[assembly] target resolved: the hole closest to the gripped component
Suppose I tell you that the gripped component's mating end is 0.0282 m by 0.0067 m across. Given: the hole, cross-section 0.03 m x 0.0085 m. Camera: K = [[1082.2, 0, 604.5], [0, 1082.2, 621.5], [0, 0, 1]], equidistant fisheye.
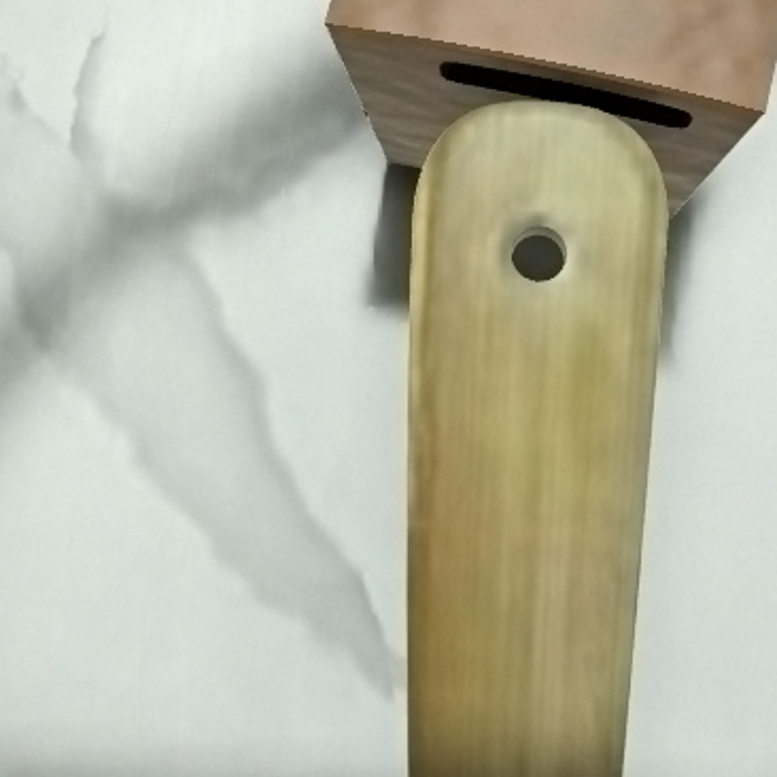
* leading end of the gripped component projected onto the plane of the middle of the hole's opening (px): (553, 81)
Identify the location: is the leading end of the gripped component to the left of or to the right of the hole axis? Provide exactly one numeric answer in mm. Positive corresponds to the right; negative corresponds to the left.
-1.7
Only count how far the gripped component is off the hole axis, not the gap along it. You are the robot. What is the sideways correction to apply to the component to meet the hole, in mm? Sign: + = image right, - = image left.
+1.7 mm
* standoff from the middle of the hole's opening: 2.9 mm
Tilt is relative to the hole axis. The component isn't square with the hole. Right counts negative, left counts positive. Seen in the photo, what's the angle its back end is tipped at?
-8°
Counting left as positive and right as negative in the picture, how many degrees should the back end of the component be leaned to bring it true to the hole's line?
8°
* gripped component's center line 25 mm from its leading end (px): (533, 319)
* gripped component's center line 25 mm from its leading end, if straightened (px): (500, 314)
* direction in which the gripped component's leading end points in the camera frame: [0.06, -0.98, -0.20]
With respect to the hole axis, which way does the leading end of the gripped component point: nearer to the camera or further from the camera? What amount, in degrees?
nearer, 1°
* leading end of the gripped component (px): (547, 104)
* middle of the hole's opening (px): (565, 93)
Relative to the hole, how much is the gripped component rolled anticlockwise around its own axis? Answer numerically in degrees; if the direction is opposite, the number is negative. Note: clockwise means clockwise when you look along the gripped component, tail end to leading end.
0
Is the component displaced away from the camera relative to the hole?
No
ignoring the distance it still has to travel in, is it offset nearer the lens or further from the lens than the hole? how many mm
nearer the lens, 3.7 mm
